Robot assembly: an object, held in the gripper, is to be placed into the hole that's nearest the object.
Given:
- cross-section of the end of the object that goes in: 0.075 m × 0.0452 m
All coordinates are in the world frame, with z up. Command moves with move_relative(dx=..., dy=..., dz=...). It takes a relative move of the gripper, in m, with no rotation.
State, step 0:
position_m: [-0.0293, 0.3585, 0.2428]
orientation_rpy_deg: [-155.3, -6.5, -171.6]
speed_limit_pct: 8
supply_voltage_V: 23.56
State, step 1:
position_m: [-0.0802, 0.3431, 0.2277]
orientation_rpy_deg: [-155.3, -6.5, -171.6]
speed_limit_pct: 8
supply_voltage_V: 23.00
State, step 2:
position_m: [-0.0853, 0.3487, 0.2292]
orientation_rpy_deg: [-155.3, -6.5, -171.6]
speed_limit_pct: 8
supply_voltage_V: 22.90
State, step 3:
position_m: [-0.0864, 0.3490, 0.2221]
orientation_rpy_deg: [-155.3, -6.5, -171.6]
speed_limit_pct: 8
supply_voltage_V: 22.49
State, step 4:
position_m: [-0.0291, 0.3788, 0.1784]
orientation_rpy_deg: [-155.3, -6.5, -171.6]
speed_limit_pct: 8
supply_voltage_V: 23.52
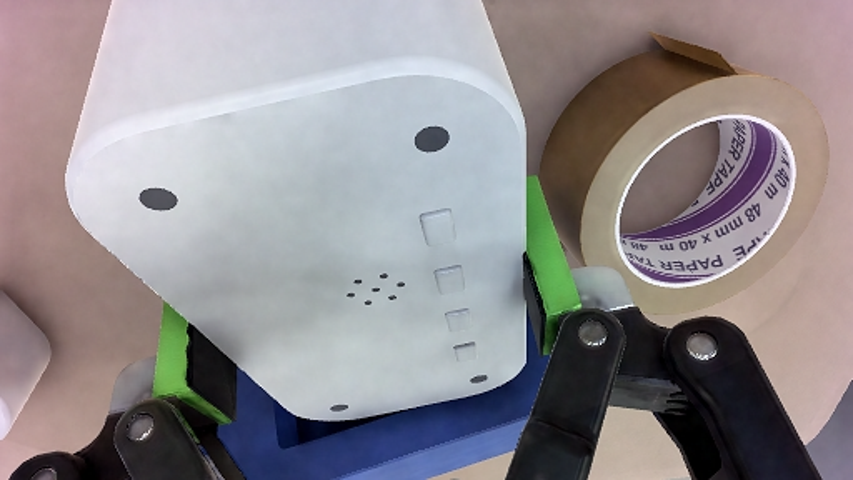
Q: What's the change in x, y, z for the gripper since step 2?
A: [0.0562, 0.0301, -0.0508]
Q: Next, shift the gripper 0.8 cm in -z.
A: move_relative(dx=0.0000, dy=0.0000, dz=-0.0080)
